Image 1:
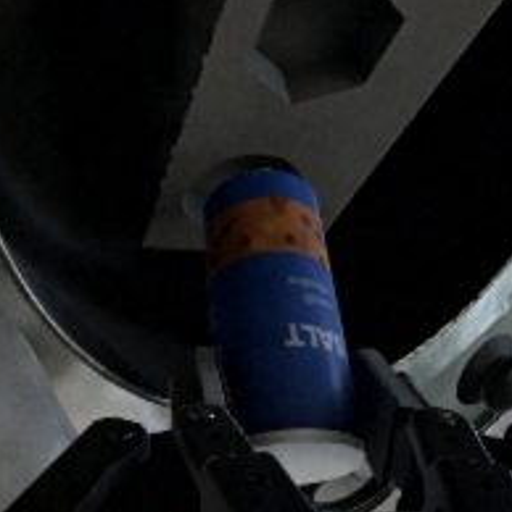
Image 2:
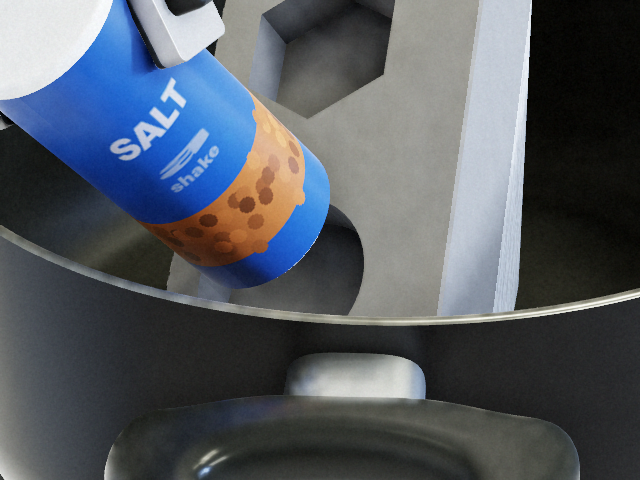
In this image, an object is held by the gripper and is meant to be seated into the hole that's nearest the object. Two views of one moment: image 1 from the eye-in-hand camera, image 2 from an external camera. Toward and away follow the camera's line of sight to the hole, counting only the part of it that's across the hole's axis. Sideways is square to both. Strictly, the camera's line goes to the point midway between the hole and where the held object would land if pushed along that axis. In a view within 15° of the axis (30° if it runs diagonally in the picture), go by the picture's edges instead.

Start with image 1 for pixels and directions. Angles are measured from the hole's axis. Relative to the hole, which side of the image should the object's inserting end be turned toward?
Left
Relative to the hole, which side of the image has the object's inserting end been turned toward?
Right
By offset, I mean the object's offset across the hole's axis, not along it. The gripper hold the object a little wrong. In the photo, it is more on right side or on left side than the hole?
Right side
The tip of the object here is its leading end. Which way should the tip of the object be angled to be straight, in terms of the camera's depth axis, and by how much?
Toward the camera, 5°
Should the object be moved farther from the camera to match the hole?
Yes
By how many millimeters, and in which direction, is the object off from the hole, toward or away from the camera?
8.8 mm toward the camera
